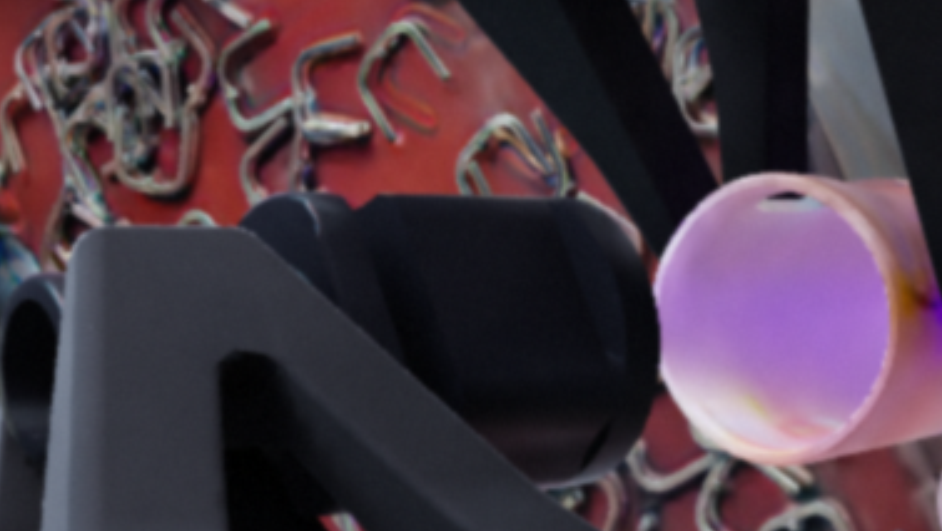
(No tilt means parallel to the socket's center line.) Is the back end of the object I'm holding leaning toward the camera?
No.

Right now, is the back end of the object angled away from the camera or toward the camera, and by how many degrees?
Away from the camera, 13 degrees

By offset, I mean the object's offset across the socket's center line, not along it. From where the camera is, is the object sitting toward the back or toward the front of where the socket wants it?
back

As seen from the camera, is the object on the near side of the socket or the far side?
far

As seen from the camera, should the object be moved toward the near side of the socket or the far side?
near
